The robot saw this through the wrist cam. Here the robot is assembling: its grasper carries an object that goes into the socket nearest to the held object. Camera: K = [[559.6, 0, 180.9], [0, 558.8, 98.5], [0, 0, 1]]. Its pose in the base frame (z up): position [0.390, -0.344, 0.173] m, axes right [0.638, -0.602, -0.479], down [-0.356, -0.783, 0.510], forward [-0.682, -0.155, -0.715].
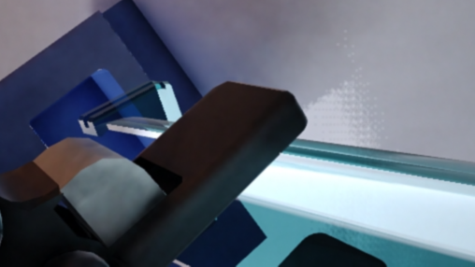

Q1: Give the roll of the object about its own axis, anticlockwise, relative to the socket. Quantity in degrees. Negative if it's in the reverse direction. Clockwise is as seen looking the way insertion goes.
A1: -13
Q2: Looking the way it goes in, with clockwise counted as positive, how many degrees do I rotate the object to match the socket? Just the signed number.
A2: -13
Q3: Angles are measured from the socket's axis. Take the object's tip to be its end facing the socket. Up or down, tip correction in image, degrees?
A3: Down 3°
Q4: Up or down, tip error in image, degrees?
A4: Up 3°
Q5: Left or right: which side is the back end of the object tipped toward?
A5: Right
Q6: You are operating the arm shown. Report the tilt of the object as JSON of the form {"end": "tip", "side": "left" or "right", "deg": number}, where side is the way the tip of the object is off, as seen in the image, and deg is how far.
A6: {"end": "tip", "side": "left", "deg": 19}
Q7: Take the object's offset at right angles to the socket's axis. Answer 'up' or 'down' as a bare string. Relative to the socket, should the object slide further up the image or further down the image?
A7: up
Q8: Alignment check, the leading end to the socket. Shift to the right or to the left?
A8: left
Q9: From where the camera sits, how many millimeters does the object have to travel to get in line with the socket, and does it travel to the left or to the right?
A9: 4.4 mm, to the left
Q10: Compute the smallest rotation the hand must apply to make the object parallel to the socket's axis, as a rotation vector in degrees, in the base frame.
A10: [-8, -13, 11]
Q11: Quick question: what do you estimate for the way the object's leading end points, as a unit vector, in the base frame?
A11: [-0.91, 0.26, -0.32]
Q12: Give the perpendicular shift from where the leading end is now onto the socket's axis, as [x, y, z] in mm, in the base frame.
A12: [-1.1, 4.2, 2.0]
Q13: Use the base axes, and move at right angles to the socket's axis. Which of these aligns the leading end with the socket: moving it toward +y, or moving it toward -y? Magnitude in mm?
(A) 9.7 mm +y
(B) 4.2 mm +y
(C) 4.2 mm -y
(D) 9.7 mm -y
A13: B
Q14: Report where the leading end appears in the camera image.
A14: (144, 170)
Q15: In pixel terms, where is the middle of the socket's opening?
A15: (115, 156)
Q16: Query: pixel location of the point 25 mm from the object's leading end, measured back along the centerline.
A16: (203, 186)
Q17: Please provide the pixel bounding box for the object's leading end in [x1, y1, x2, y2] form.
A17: [77, 78, 202, 262]
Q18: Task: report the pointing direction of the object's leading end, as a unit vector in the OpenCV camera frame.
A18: [-0.58, -0.04, 0.81]
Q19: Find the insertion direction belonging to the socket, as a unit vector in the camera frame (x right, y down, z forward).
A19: [-0.29, 0.00, 0.96]
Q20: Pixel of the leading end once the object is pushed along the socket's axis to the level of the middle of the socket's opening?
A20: (129, 162)
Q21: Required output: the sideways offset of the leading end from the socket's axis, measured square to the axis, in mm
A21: 4.8
